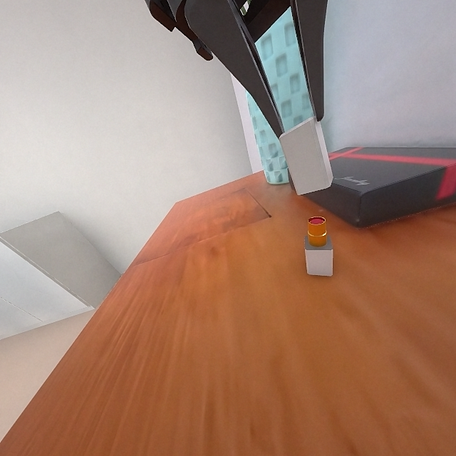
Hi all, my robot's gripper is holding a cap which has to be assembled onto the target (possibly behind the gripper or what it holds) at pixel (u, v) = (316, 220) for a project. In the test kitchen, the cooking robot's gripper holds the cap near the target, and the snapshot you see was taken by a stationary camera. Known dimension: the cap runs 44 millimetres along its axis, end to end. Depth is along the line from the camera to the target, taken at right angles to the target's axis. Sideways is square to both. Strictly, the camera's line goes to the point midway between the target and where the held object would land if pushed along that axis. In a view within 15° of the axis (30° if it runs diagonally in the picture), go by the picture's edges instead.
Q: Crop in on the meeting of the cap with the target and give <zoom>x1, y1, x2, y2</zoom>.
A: <zoom>240, 110, 380, 250</zoom>
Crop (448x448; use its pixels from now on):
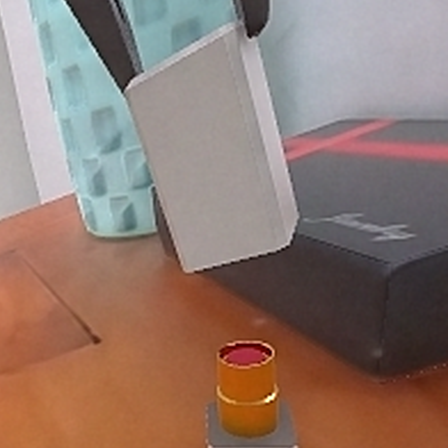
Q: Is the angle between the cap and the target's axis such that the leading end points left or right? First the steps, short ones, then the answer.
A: Leading end at (240, 244)
30 mm back along its center line: (203, 117)
If it were straight, that would be at (233, 106)
The difference has a component of 31.5 px left
At about 5.6 px/mm, that's 31.5 / 5.6 = 5.6 mm
Its back end leans asin(5.6 / 30) = 11° that way, so its leading end points right
=> right
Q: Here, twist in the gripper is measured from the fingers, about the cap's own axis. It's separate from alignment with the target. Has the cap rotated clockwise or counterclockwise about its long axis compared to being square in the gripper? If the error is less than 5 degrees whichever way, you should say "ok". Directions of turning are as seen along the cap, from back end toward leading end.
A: clockwise
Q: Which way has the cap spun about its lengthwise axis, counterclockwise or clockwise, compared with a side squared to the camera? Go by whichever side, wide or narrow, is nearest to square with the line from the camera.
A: clockwise
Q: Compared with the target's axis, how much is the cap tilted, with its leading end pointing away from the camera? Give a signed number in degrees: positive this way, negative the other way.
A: -3
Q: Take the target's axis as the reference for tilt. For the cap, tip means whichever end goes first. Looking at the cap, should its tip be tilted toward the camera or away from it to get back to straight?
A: away
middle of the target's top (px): (244, 353)
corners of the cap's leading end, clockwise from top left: (203, 241), (299, 213), (288, 247), (181, 274)
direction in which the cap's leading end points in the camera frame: [0.46, 0.83, 0.33]
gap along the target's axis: 30.8 mm
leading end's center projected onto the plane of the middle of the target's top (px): (245, 353)
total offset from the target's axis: 0.2 mm
